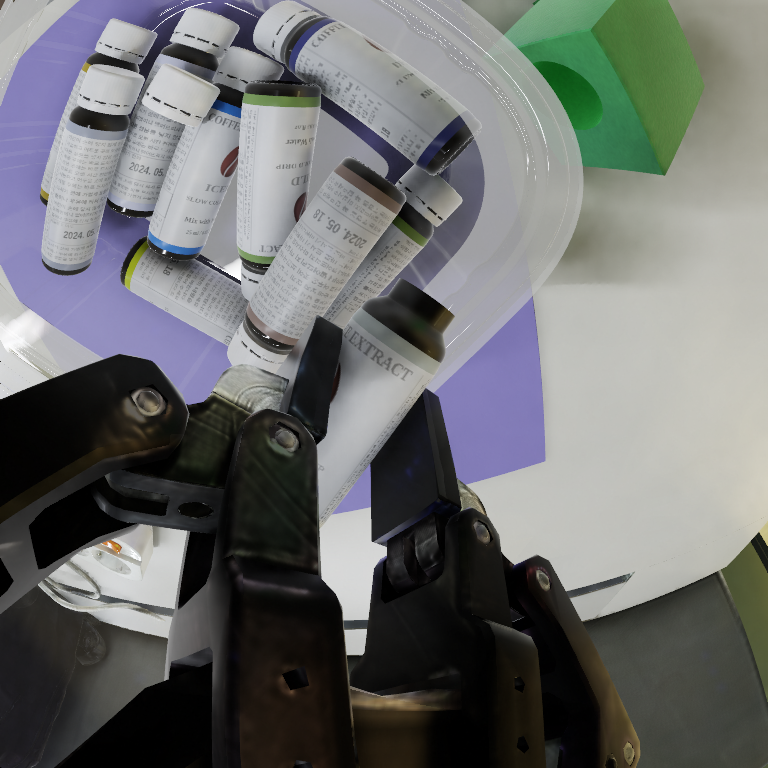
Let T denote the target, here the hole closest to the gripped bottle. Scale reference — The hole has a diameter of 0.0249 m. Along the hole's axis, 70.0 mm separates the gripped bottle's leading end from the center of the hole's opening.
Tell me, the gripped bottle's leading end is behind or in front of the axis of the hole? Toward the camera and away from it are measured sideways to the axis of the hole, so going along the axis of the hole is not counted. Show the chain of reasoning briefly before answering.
Leading end at (427, 297), hole at (561, 96)
Gap along the axis ≈ 70.0 mm
Pushed straight in, it lands at (565, 105)
Its miss has a component of 4.9 px away from the viewer
Scale that way ≈ 2.12 px/mm
Offset = 4.9 / 2.12 = 2.3 mm
Answer: behind
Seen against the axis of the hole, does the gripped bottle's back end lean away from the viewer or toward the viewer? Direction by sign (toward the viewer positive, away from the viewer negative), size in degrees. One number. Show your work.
If it were straight, the gripped bottle would be seen about 84° from end-on
It's seen about 86° from end-on
Its back end leans 86 - 84 = 2° away from the viewer, so its leading end points toward the viewer
Answer: -2
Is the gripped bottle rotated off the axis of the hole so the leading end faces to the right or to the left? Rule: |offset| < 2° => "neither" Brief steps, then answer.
Leading end at (427, 297)
30 mm back along its center line: (356, 399)
If it were straight, that would be at (355, 399)
The difference has a component of 0.0 px to the left
At about 4.09 px/mm, that's 0.0 / 4.09 = 0.0 mm
Its back end leans asin(0.0 / 30) = 0° that way
Answer: neither
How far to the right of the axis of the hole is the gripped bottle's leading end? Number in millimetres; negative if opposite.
2.3
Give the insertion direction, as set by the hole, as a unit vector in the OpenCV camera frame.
[0.57, -0.81, -0.15]
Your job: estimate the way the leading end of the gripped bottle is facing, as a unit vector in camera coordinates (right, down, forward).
[0.57, -0.80, -0.17]
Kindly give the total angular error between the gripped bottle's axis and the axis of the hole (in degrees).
1
